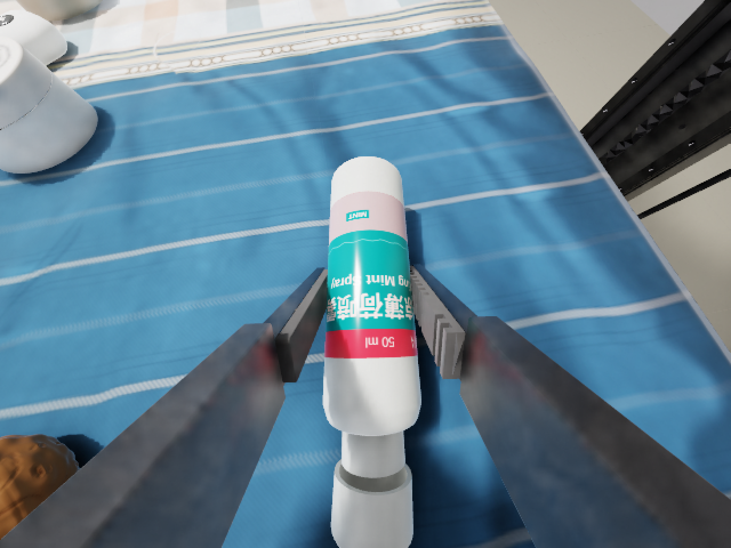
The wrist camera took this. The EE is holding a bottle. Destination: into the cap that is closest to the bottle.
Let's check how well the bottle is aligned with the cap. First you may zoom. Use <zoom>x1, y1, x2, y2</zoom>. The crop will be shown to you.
<zoom>230, 218, 560, 548</zoom>
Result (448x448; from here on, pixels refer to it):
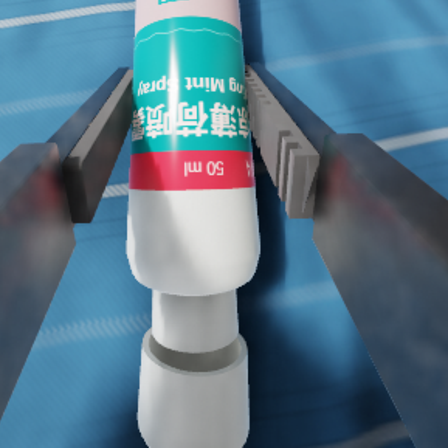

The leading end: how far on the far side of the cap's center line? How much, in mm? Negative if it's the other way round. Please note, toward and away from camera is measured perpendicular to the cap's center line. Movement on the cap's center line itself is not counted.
0.1

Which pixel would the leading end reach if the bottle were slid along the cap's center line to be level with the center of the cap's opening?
[194, 341]

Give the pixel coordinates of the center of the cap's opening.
[194, 341]

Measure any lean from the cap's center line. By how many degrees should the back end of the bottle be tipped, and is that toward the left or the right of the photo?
3°, toward the right.

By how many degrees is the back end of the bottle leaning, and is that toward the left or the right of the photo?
3°, toward the left.

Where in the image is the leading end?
[195, 327]

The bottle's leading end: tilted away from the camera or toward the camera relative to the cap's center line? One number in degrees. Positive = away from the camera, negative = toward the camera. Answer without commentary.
0

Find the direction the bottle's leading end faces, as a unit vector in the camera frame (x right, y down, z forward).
[0.02, 0.95, -0.32]

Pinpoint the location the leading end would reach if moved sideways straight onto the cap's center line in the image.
[194, 327]

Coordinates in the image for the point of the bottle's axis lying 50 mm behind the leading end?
[190, 120]

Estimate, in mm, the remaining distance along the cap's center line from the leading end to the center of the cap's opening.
2.7 mm

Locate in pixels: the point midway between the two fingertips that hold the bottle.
[189, 83]

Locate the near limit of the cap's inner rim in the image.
[193, 371]
